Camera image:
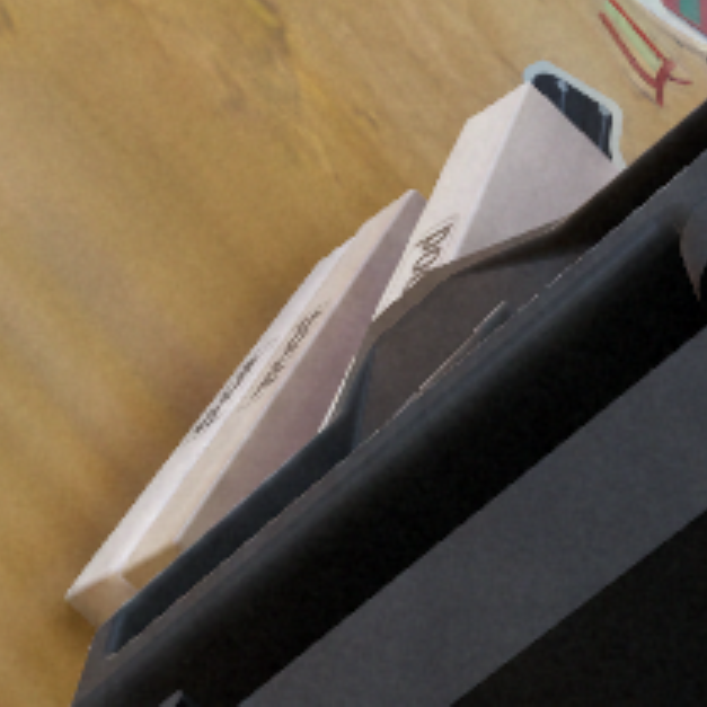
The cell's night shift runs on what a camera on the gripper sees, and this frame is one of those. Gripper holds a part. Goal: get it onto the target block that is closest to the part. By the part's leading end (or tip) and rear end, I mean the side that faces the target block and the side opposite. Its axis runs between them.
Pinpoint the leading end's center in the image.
[445, 354]
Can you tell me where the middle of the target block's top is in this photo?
[373, 394]
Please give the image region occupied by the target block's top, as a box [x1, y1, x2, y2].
[168, 182, 520, 680]
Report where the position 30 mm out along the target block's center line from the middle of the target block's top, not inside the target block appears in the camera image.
[512, 311]
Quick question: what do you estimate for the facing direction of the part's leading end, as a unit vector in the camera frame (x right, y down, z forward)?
[-0.64, 0.44, 0.63]
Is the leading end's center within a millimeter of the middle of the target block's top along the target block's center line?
No
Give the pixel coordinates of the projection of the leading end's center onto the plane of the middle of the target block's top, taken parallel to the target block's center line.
[374, 396]
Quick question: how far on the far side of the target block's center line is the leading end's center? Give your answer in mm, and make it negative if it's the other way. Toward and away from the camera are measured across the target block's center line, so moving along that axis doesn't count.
-0.2
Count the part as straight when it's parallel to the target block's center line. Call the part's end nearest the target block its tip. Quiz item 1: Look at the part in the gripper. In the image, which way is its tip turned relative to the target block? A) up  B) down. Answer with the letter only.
A
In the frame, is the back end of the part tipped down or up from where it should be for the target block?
down
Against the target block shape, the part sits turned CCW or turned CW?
CCW
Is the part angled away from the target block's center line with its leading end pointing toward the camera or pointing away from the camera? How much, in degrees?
Away, 1 degree
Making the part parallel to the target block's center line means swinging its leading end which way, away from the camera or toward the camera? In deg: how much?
Toward, 1 degree
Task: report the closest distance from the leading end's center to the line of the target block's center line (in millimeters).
0.4 mm
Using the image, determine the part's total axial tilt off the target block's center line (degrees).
4 degrees
